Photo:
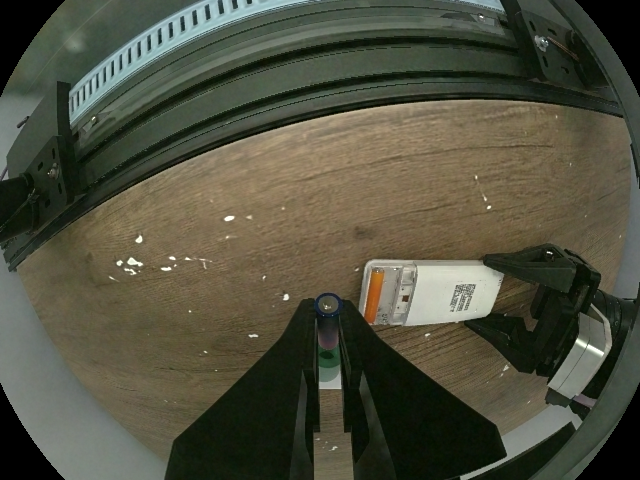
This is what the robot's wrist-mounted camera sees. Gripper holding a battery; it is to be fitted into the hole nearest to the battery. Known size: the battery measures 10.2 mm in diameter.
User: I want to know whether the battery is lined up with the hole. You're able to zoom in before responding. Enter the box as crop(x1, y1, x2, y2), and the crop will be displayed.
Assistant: crop(280, 290, 380, 390)
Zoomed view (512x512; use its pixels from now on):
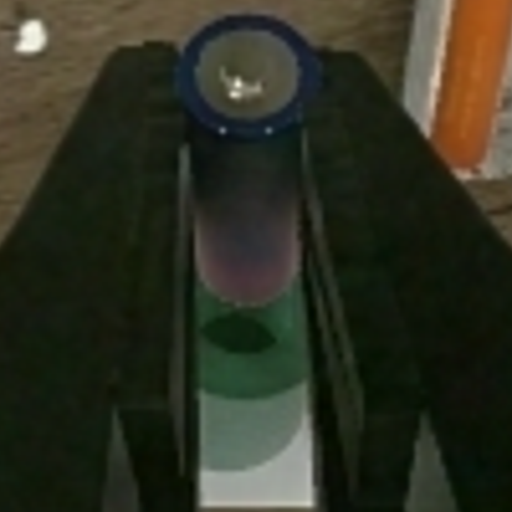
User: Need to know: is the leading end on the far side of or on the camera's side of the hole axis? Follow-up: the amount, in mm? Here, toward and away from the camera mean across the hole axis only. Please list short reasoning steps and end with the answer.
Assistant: Leading end at [248, 260], hole at [243, 309]
Gap along the axis ≈ 22.8 mm
Pushed straight in, it lands at [233, 334]
Its miss has a component of 26.8 px towards the camera
Scale that way ≈ 7.73 px/mm
Offset = 26.8 / 7.73 = 3.5 mm
Final answer: 3.5 mm to the camera's side
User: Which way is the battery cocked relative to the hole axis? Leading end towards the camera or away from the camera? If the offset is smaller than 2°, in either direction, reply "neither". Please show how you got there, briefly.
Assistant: If it were straight, the battery would be seen about 24° from end-on
It's seen about 18° from end-on
Its tail end leans 24 - 18 = 6° towards the camera, so its leading end points away from the camera
Final answer: Away
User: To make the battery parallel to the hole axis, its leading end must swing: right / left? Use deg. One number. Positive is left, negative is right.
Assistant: 3
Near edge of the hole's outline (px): [234, 353]
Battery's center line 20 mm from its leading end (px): [248, 191]
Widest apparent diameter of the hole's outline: 99 px
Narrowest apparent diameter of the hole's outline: 88 px
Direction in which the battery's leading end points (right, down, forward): [0.03, 0.67, 0.75]
